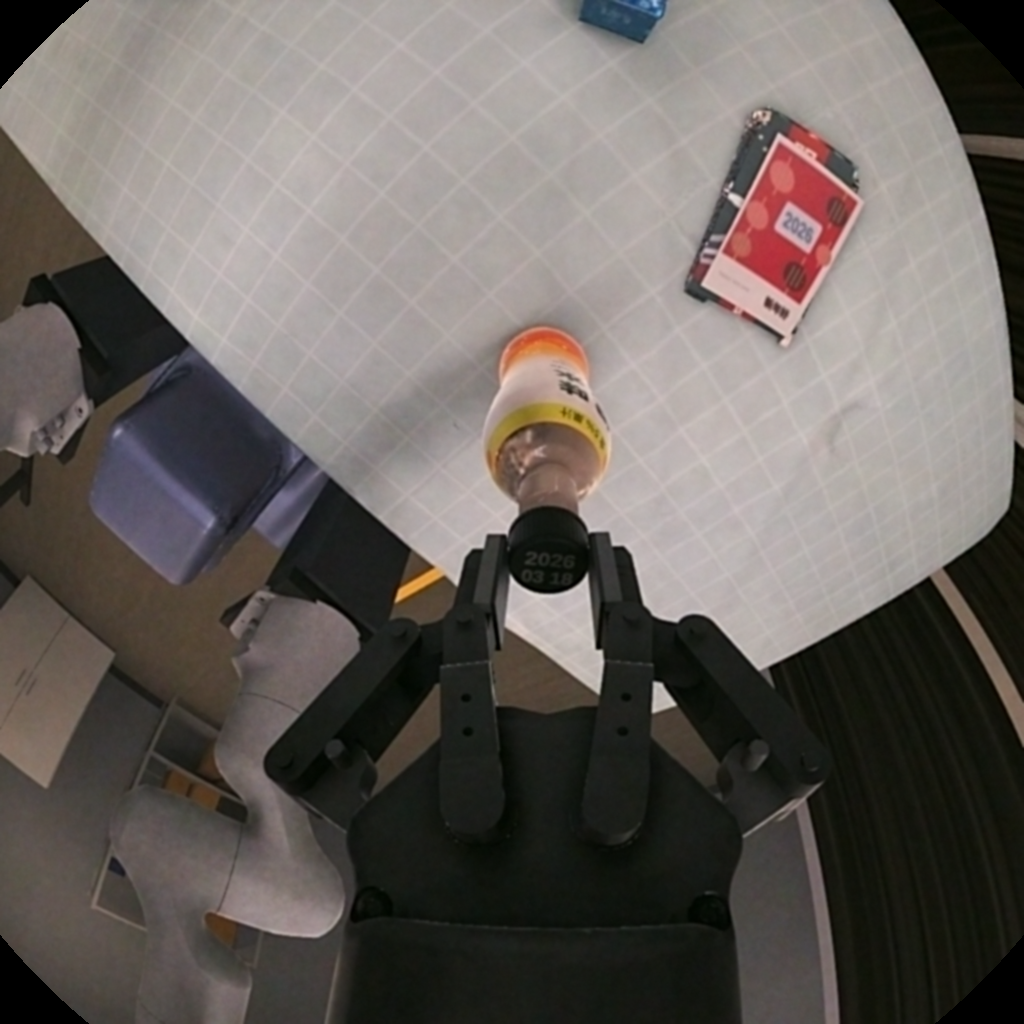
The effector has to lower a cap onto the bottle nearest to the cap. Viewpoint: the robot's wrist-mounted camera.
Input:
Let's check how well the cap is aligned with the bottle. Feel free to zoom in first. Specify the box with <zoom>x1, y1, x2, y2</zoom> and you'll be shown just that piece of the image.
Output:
<zoom>480, 440, 640, 600</zoom>
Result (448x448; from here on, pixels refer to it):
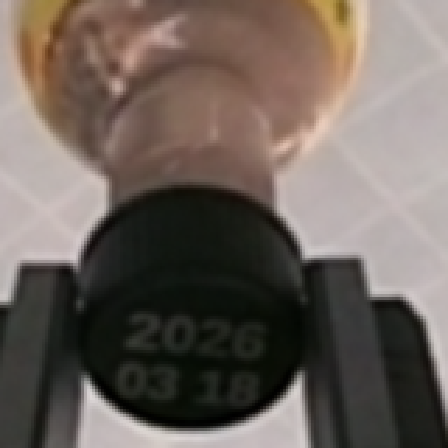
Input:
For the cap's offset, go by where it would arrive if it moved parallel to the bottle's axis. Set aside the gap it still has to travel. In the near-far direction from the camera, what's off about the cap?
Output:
It's too near the camera.
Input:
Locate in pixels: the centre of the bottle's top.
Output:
[192, 209]
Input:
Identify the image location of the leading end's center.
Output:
[191, 274]
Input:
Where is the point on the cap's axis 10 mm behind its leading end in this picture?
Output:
[191, 324]
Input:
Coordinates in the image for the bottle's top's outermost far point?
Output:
[192, 274]
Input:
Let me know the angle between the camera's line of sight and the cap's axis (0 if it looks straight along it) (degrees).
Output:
40
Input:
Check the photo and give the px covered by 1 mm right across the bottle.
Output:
6.8
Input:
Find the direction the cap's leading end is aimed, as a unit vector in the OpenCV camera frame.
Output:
[0.06, -0.60, 0.80]
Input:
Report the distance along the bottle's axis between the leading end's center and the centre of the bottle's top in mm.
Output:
18.5 mm
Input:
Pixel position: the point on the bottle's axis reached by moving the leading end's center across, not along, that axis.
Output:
[193, 292]
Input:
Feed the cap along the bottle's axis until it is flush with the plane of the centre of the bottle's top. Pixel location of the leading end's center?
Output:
[190, 191]
